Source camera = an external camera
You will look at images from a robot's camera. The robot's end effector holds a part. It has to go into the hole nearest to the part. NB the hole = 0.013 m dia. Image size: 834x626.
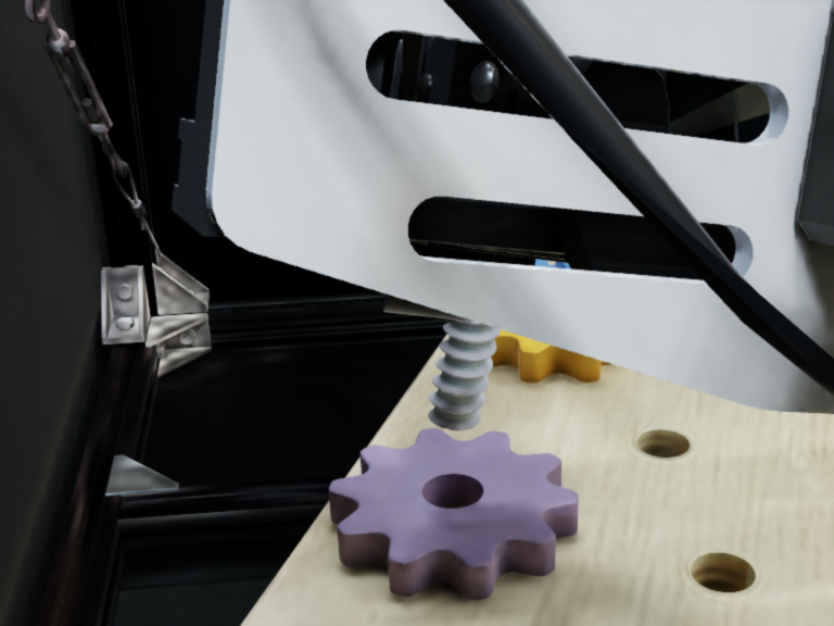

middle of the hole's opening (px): (452, 490)
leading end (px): (453, 420)
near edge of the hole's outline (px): (453, 508)
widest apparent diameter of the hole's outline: 60 px
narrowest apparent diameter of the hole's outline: 34 px
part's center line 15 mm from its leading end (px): (467, 356)
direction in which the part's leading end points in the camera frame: [-0.17, 0.90, 0.40]

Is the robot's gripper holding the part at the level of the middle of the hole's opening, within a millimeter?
no
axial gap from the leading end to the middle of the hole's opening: 19.9 mm
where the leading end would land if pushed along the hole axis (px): (455, 500)

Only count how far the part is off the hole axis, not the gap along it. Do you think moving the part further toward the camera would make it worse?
Yes

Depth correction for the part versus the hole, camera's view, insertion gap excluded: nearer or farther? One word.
farther

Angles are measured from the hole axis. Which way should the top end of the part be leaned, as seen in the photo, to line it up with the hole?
Left

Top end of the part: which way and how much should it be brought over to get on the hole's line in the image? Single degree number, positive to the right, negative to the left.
-11.9°
